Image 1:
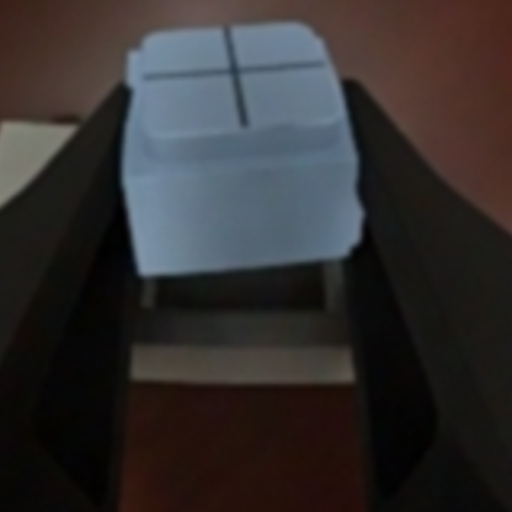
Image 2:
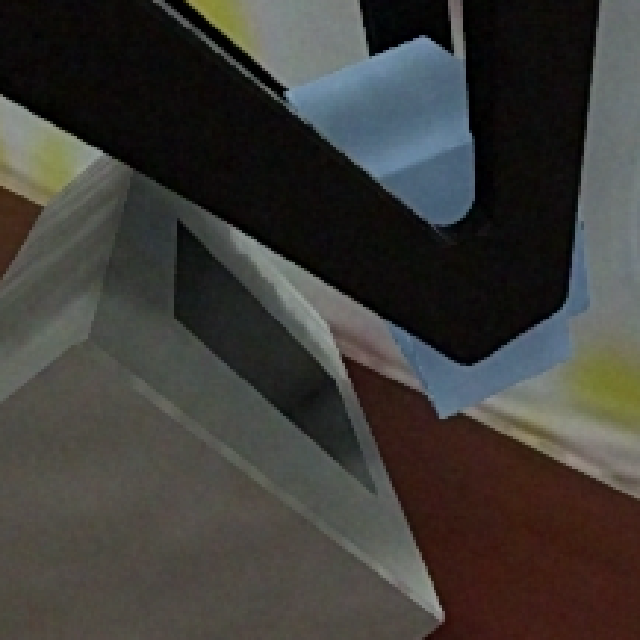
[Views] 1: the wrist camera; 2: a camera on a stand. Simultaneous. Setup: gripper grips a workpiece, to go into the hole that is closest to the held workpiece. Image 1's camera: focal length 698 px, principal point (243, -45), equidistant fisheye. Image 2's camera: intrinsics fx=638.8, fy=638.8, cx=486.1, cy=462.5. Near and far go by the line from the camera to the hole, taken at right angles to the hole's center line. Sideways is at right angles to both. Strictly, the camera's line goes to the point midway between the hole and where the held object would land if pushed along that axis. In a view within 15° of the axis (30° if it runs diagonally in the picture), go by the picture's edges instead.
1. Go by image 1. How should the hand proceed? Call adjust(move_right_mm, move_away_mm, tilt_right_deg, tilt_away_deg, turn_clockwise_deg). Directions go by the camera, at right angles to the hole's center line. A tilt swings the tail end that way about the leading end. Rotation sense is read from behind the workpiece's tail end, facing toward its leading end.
adjust(0.2, 2.9, 0, -15, 8)
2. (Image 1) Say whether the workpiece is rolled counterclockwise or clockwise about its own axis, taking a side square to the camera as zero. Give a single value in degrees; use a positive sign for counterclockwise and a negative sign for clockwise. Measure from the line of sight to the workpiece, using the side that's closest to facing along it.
5
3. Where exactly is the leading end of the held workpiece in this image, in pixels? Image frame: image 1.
(238, 195)
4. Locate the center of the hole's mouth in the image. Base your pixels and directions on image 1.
(240, 229)
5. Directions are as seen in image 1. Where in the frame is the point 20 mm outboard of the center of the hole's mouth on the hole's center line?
(238, 169)
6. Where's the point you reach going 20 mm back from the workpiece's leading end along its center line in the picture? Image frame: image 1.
(235, 94)
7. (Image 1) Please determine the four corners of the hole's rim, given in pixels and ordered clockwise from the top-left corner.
(158, 155), (325, 156), (335, 309), (141, 307)
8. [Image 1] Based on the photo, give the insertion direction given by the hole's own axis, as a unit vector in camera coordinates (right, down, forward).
[0.01, 0.78, 0.62]
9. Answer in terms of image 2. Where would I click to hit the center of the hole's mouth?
(276, 356)
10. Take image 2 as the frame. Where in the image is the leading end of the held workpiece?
(364, 260)
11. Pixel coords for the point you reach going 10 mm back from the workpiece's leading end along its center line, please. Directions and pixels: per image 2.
(436, 228)
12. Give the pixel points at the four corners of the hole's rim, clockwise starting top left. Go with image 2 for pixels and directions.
(177, 217), (335, 379), (379, 500), (173, 317)
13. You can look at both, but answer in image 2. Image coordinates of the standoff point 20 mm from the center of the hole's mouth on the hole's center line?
(398, 261)
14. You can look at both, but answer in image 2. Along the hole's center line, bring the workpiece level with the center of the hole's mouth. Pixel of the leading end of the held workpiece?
(260, 341)
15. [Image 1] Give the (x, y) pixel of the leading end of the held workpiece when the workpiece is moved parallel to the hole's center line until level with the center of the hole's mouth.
(239, 242)
